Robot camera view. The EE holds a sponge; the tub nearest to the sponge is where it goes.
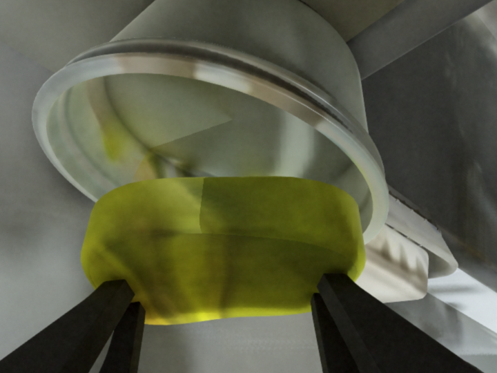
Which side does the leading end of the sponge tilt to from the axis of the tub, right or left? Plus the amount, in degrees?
14.4° left
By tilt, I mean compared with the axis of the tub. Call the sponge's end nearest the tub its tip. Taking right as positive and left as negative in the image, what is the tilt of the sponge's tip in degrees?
-14.4°
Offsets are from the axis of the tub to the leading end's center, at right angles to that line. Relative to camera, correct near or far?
Far
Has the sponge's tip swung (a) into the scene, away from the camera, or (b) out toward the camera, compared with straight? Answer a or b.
a
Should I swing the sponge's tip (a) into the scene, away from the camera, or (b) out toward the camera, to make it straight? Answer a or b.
b
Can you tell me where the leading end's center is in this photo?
x=225, y=238
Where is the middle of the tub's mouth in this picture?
x=208, y=191
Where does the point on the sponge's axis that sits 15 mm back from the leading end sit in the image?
x=226, y=279
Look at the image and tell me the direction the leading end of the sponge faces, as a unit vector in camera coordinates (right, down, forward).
[-0.05, -0.83, 0.55]
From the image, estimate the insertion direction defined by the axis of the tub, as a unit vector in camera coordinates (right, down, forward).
[0.21, -0.84, 0.49]
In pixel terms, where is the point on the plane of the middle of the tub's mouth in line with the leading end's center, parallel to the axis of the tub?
x=236, y=195
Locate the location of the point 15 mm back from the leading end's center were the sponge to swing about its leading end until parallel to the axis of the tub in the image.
x=215, y=278
